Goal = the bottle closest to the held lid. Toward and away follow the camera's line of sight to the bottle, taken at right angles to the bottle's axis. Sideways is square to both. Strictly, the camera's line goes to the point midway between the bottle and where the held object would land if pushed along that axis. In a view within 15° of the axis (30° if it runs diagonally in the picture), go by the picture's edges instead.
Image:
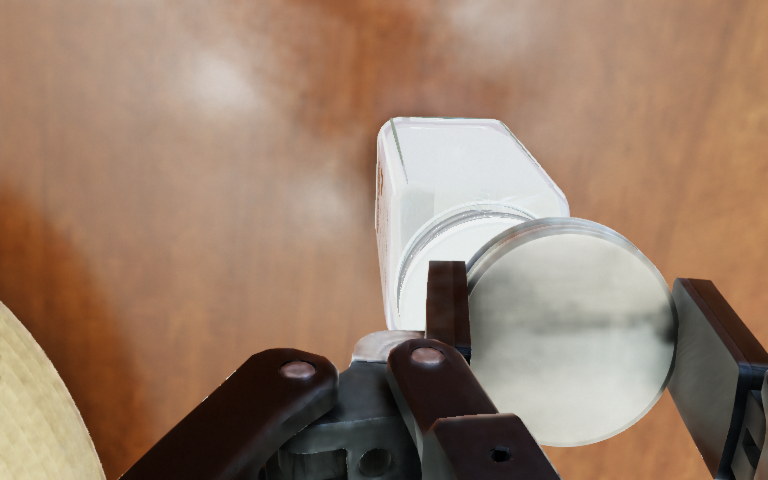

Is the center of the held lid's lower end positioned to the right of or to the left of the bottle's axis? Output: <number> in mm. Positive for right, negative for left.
+10.3

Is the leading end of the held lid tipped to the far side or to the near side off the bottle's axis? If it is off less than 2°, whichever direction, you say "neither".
Far side

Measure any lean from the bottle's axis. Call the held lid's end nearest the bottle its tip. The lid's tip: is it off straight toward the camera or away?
Away, by 13°.

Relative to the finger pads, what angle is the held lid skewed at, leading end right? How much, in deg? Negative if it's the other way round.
0
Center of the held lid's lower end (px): (556, 325)
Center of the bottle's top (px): (494, 313)
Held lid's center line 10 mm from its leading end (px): (565, 337)
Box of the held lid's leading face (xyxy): [445, 216, 667, 431]
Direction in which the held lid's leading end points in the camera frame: [0.03, -0.12, 0.99]
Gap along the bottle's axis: 6.8 mm
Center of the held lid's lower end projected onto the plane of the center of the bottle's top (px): (548, 311)
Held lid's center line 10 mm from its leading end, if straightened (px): (568, 348)
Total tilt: 13°
